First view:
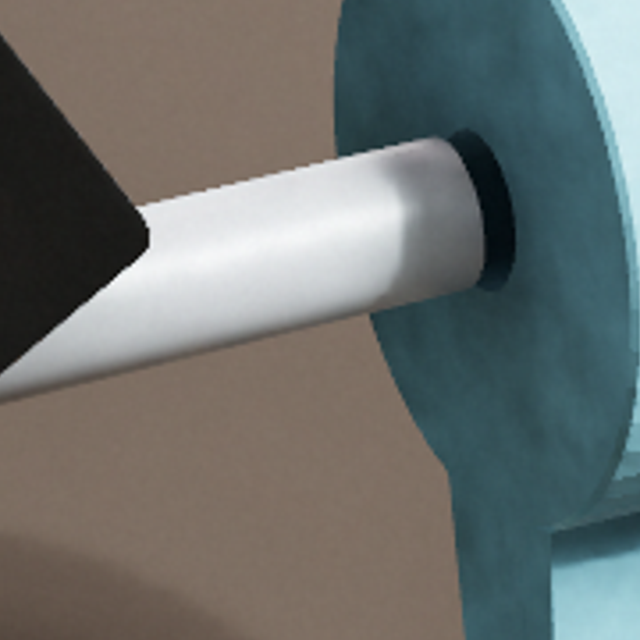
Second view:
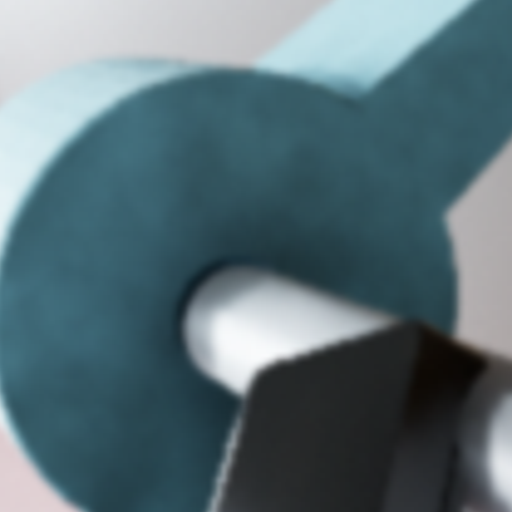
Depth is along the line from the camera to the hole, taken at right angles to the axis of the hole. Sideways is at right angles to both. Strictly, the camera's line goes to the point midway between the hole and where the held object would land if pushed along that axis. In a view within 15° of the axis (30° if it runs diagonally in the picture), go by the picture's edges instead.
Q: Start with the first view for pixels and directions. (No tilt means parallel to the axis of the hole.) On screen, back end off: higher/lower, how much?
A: Lower, 2°

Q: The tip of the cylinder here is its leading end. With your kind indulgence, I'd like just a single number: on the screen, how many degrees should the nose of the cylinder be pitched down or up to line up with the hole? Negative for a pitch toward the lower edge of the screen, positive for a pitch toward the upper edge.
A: -2°

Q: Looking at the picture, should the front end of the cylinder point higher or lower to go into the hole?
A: lower

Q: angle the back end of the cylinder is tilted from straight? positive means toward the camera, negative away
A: -4°

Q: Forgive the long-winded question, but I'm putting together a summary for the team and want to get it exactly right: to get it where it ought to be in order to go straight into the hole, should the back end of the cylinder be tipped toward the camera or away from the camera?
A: Toward
